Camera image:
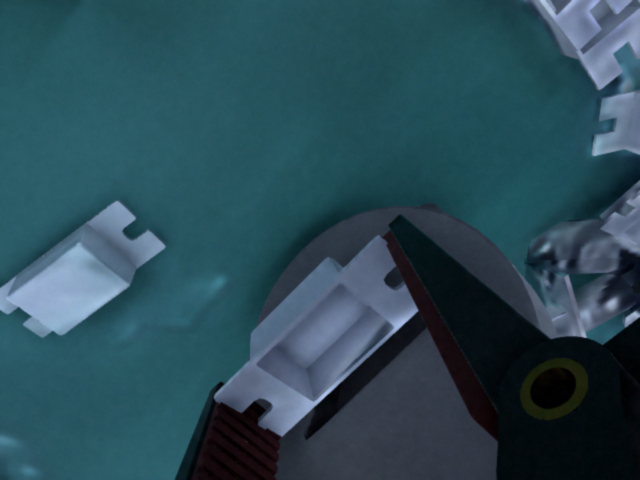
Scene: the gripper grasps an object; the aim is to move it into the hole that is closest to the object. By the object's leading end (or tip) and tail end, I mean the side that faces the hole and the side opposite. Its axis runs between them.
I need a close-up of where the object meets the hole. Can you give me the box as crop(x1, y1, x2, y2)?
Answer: crop(230, 200, 510, 480)
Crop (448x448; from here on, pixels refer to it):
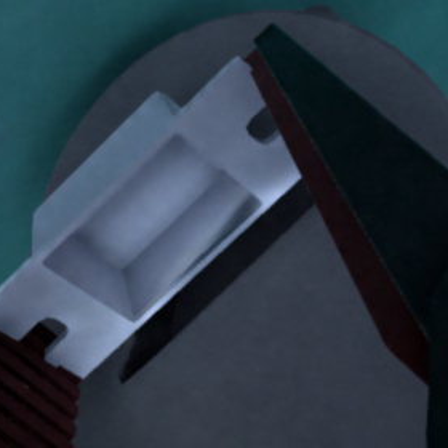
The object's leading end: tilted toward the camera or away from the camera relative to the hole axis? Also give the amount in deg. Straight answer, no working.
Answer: 21.0° toward
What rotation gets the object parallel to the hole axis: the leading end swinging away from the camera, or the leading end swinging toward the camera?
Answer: Away
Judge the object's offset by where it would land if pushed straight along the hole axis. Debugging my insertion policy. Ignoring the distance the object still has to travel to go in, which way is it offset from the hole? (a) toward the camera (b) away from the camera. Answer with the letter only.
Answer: a
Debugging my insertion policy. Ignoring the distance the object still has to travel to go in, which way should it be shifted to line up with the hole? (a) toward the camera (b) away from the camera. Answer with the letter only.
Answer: b
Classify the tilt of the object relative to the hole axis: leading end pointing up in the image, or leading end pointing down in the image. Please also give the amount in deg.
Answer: 14.7° down
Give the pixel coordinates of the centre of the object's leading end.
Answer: [194, 245]
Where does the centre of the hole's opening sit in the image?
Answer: [214, 246]
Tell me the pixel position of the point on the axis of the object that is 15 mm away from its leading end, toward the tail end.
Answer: [135, 199]
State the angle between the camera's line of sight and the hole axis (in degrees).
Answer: 33.1
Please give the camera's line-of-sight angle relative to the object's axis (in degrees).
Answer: 56.8
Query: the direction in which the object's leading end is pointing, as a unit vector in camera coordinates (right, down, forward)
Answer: [0.70, 0.62, 0.36]
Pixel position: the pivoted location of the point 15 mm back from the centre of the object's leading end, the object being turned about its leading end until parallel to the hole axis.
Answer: [145, 227]
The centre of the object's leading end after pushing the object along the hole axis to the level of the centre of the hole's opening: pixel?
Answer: [218, 254]
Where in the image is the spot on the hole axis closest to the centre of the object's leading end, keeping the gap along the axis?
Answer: [190, 237]
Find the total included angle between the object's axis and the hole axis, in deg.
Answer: 25.4
